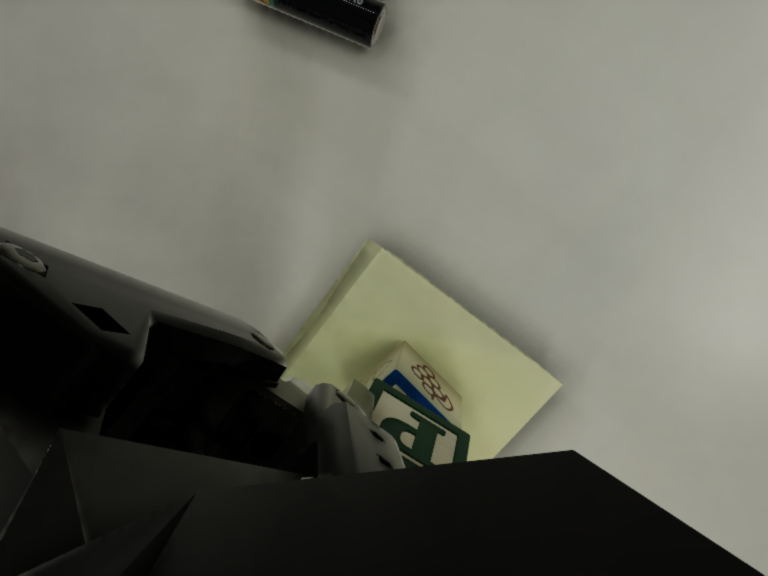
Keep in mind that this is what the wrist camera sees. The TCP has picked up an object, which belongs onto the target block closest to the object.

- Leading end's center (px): [396, 445]
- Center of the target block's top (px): [395, 431]
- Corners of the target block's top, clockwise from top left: [329, 428], [395, 368], [462, 434], [395, 491]
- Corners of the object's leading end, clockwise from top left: [375, 376], [471, 434], [415, 511], [326, 455]
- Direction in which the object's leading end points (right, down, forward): [0.21, -0.27, 0.94]
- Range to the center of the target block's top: 19.5 cm
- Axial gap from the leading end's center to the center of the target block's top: 2.31 cm
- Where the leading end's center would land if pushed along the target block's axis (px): [404, 409]
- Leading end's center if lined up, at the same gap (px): [386, 469]

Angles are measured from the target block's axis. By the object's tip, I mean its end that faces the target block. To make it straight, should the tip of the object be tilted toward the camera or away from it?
The tip should be tilted 3° away from the camera.

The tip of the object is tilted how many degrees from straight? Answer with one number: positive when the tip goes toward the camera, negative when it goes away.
+3°

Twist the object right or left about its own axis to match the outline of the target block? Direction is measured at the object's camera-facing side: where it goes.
Right

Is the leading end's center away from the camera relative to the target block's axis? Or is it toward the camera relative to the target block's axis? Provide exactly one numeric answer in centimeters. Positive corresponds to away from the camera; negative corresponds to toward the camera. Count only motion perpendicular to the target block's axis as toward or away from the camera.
-0.79

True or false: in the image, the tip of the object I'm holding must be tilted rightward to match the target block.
False

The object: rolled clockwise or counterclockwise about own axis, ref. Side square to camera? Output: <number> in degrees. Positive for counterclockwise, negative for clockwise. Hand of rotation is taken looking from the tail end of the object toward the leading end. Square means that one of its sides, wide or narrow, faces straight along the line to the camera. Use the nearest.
-12
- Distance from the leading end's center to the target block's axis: 0.80 cm
